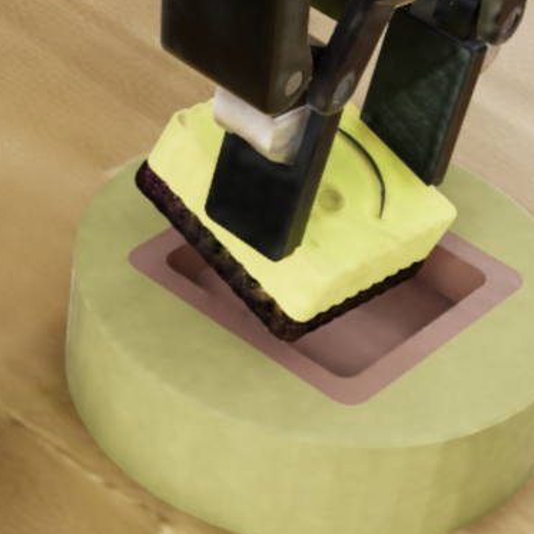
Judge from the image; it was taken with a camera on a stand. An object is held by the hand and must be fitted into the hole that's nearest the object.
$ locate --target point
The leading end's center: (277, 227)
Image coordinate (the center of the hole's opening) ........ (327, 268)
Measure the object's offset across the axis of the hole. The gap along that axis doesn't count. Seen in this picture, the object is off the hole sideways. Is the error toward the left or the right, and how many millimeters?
Toward the left, 12.7 mm

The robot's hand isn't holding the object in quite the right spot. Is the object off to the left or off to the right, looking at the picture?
It's off to the left.

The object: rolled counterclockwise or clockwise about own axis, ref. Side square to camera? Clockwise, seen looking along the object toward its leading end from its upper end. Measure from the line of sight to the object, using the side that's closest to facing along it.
clockwise

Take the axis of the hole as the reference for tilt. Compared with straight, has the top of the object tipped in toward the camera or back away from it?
It has tipped 3 degrees in toward the camera.

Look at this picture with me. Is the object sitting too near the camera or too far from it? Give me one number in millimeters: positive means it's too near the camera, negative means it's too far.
+3.3 mm

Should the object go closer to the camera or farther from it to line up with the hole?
Farther

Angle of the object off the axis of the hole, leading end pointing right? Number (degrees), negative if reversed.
-19

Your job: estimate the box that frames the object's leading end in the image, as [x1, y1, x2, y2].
[126, 118, 422, 348]

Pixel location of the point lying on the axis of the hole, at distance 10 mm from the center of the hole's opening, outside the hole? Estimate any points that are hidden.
(333, 234)

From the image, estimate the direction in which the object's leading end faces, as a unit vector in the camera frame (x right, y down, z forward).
[-0.39, 0.66, 0.64]

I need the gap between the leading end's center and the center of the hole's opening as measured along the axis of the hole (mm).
11.8

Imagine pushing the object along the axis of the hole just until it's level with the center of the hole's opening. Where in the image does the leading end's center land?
(270, 268)
